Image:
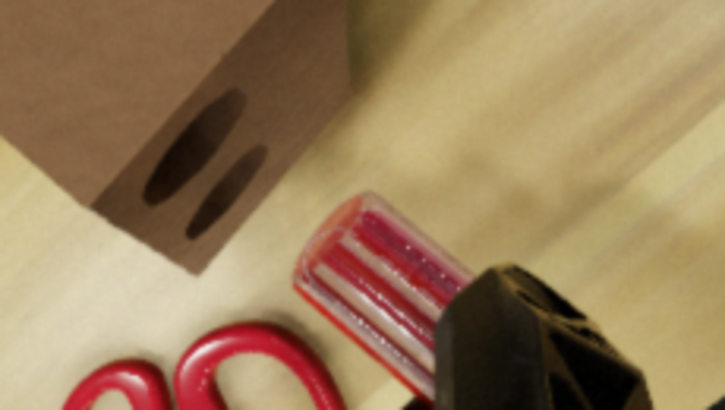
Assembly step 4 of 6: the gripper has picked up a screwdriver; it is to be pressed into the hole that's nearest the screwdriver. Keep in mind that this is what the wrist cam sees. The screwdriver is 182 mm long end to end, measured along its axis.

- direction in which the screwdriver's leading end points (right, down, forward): [-0.77, -0.56, 0.30]

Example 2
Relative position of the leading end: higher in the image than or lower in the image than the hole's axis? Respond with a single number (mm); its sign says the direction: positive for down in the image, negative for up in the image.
-2.4
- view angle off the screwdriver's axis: 76°
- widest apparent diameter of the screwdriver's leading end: 123 px
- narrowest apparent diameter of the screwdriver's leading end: 28 px
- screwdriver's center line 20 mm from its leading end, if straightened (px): [417, 308]

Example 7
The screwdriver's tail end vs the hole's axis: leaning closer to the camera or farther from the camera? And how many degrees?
closer, 7°

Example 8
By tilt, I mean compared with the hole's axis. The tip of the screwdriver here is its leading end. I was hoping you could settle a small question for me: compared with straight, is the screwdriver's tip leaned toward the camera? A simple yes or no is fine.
No
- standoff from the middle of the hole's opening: 27.1 mm
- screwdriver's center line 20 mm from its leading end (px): [416, 307]
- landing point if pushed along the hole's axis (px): [208, 136]
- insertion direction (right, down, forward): [-0.78, -0.60, 0.18]

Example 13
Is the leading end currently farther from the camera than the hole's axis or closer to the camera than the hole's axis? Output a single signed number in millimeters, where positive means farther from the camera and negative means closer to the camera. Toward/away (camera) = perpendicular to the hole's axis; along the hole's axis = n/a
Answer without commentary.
1.6
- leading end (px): [326, 233]
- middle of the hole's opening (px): [197, 145]
